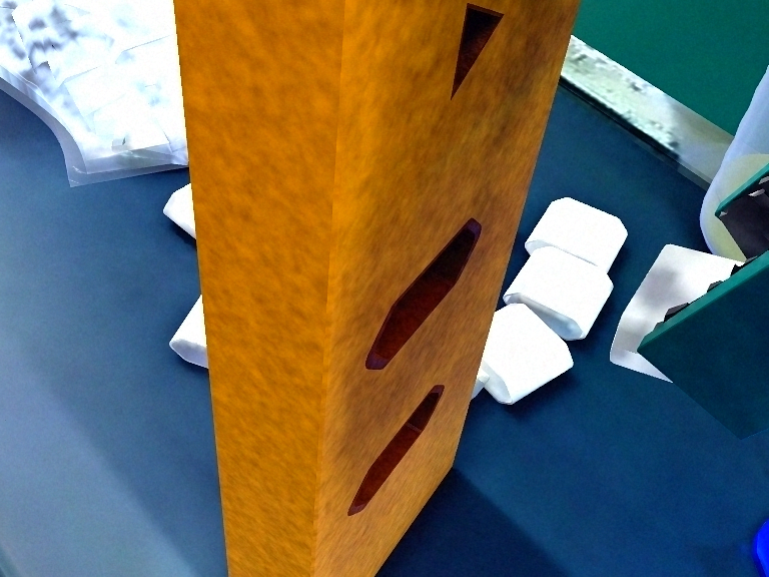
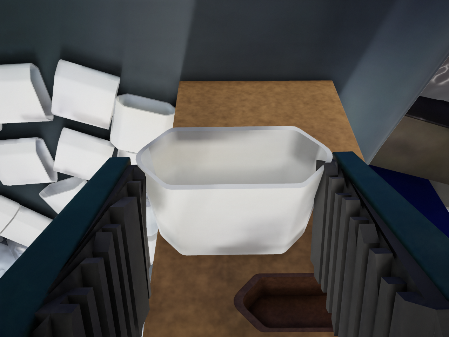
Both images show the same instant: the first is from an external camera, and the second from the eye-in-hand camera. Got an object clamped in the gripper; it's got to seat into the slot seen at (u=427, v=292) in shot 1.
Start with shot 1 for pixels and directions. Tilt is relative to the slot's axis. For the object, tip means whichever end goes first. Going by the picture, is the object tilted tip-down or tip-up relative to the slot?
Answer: tip-down

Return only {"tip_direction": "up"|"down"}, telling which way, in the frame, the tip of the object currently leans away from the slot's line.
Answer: {"tip_direction": "down"}

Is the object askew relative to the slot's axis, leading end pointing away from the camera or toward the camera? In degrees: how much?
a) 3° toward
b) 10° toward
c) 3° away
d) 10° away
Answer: d

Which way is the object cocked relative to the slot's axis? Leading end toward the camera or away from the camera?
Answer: Away

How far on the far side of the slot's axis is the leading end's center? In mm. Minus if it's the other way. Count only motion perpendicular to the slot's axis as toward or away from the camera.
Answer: 14.8
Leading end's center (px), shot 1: (642,301)
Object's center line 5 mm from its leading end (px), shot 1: (666,308)
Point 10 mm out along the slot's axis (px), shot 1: (470,315)
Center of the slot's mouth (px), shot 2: (306,300)
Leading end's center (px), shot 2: (232,229)
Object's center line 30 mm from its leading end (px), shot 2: (234,159)
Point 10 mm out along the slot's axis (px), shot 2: (310,283)
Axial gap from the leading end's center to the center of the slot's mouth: 37.0 mm
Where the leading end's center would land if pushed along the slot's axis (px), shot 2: (230,306)
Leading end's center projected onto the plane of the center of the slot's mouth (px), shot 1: (484,223)
